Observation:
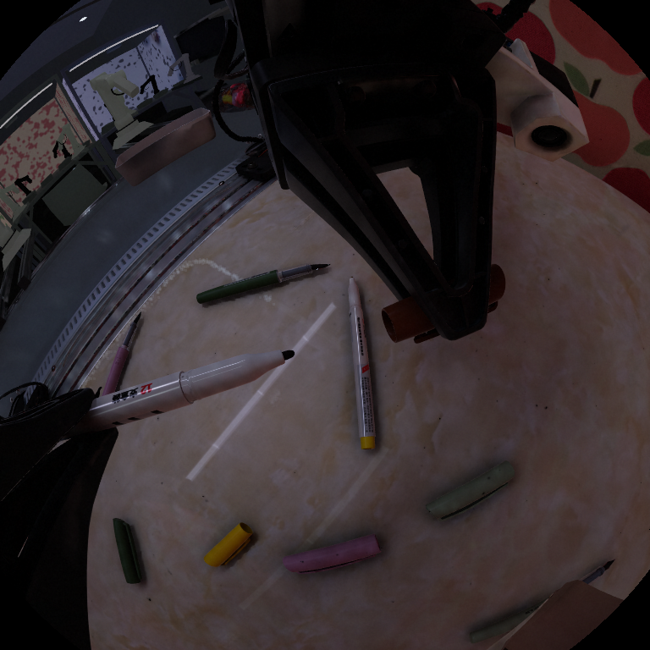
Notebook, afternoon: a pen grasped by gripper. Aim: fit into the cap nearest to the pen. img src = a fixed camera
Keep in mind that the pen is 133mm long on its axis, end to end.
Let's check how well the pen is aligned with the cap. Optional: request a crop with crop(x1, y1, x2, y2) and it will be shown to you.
crop(110, 160, 420, 470)
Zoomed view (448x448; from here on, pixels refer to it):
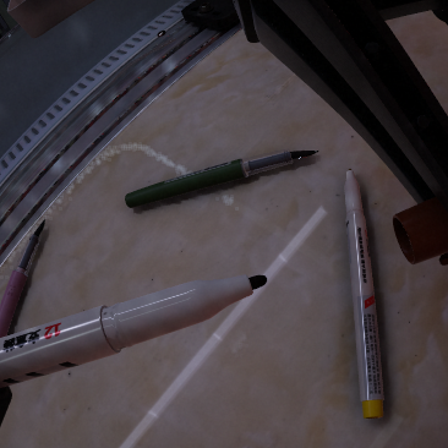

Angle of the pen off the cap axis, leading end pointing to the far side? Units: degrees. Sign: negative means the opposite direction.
9

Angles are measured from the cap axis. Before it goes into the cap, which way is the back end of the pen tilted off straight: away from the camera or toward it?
The back end is tilted 9° toward the camera.

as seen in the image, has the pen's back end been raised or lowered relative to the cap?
it's been raised.

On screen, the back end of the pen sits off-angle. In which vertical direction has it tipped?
Up

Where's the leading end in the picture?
(267, 278)

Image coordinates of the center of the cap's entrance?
(403, 240)

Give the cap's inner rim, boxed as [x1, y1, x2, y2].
[393, 217, 413, 262]

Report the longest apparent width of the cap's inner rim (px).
47 px

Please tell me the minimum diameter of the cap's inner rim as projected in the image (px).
11 px

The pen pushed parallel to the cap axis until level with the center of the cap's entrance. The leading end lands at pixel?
(399, 227)

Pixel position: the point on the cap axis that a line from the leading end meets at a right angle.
(272, 290)
